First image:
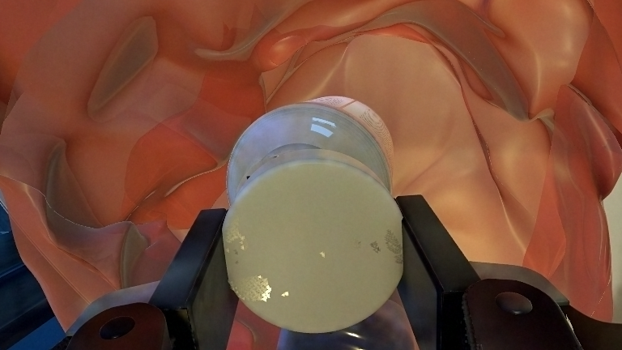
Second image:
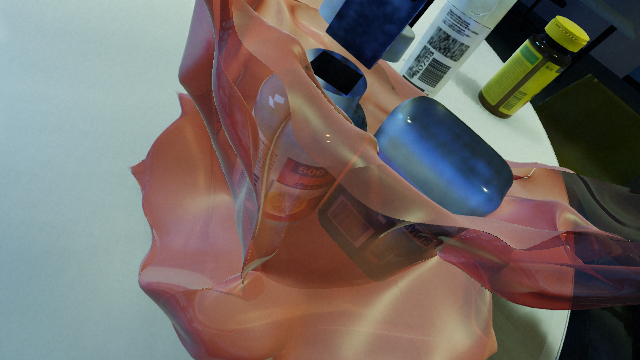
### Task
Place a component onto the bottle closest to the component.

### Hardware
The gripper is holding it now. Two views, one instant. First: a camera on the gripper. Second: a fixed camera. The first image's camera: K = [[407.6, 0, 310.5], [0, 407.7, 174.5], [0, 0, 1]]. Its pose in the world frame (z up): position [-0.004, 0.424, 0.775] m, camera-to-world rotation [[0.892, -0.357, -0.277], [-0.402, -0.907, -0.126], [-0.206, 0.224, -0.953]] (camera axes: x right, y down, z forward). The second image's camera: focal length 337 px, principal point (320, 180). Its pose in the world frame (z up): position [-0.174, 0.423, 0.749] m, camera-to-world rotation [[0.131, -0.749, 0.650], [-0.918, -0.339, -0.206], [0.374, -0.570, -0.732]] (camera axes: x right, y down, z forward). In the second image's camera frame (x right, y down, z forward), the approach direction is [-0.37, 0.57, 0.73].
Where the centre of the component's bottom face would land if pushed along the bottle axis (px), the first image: (324, 211)
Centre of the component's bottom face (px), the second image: (360, 34)
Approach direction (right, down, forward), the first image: [0.21, -0.22, 0.95]
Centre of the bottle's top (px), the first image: (287, 211)

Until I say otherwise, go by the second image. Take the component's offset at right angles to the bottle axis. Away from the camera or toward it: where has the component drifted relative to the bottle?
Away from it

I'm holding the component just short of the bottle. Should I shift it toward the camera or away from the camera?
I should shift it toward the camera.
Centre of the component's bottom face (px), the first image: (313, 231)

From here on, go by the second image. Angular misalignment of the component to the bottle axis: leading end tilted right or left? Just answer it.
Left

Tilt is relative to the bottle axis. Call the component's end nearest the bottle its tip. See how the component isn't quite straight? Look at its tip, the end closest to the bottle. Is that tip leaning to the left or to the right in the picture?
Left
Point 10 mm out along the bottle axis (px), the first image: (277, 223)
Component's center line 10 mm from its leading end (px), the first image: (314, 249)

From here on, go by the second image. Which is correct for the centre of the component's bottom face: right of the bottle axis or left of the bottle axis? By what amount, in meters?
0.002 m right

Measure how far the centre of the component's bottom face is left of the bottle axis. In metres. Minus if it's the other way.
-0.002
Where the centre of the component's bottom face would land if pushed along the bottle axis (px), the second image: (345, 63)

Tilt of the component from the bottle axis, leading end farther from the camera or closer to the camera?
Closer
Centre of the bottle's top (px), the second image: (335, 71)
